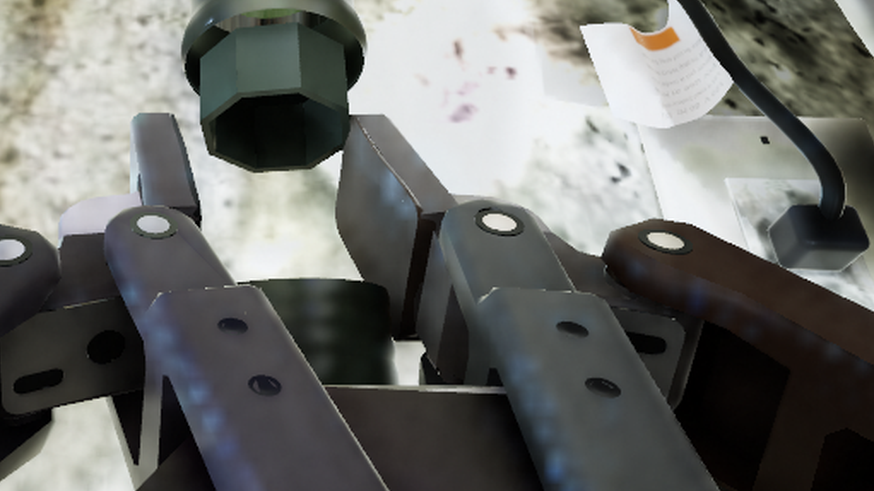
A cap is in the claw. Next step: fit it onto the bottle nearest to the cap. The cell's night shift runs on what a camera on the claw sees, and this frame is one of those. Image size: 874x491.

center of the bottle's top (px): [275, 133]
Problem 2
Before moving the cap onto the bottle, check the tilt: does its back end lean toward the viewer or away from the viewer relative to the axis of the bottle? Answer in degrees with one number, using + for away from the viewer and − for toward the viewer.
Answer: 15.5
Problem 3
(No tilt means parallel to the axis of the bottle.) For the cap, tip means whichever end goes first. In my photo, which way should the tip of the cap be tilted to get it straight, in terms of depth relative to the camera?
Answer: Away from the camera
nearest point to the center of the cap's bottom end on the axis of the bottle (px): [282, 297]
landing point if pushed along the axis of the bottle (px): [274, 133]
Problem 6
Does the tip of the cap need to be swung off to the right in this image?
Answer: Yes.
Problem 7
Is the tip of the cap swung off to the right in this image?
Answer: No.
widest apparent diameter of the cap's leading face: 212 px
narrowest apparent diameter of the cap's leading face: 36 px
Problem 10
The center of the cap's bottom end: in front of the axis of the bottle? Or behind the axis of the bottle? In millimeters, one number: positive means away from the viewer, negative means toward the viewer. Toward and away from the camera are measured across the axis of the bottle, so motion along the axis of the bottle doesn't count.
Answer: 0.2
